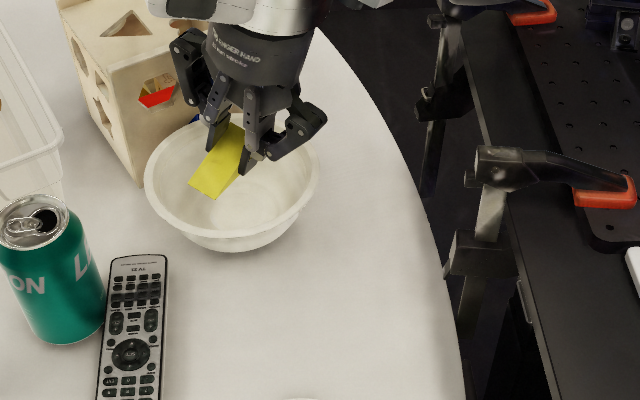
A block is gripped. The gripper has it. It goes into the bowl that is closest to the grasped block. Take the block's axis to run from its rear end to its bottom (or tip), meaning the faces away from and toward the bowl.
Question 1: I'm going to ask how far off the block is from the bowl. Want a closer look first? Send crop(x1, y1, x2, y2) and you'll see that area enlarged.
crop(50, 0, 400, 350)
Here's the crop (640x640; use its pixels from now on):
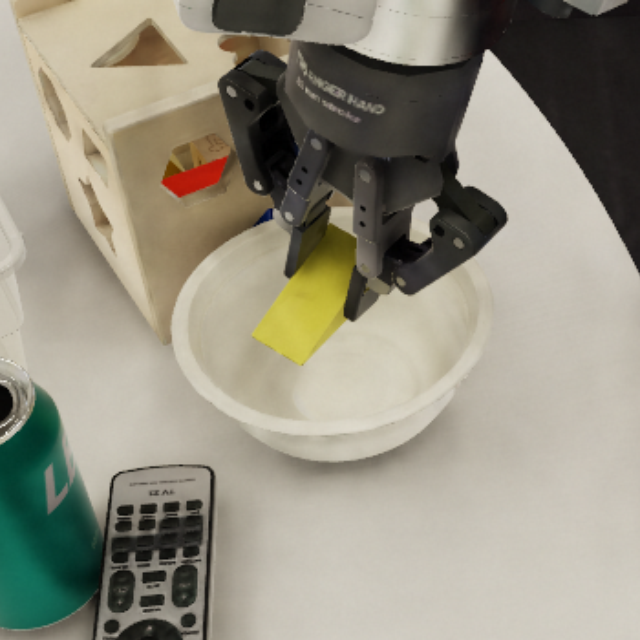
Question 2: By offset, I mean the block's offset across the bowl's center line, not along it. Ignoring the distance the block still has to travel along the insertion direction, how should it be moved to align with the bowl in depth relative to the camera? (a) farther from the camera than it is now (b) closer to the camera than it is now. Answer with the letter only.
a
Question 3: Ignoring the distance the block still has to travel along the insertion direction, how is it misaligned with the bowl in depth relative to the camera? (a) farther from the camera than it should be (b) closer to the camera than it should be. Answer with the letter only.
b
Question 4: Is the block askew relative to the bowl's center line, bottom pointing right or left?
left
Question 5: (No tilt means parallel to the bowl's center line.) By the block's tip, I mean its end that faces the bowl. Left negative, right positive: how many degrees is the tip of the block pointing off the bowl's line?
-3°
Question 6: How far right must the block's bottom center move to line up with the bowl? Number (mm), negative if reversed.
+8.1
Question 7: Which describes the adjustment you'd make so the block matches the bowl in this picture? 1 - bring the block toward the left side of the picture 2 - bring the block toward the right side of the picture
2
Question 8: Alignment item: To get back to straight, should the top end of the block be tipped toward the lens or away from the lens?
The top end should be tipped 7° away from the lens.
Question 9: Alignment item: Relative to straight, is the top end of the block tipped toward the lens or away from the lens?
The top end is tipped 7° toward the lens.
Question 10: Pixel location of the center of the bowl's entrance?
[334, 312]
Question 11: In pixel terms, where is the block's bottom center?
[316, 310]
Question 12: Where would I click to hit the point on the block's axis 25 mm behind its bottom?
[314, 276]
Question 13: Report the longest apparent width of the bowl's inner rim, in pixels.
289 px
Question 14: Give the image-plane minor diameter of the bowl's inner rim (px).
200 px
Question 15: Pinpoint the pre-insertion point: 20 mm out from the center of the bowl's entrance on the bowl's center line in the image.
[330, 281]
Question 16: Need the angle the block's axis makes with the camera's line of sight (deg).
39°
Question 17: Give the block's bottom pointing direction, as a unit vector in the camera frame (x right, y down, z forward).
[-0.06, 0.60, 0.80]
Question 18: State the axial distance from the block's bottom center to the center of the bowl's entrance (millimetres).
11.4 mm
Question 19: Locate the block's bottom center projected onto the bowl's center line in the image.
[332, 295]
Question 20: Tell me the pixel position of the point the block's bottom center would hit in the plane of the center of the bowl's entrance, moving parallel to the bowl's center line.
[319, 328]
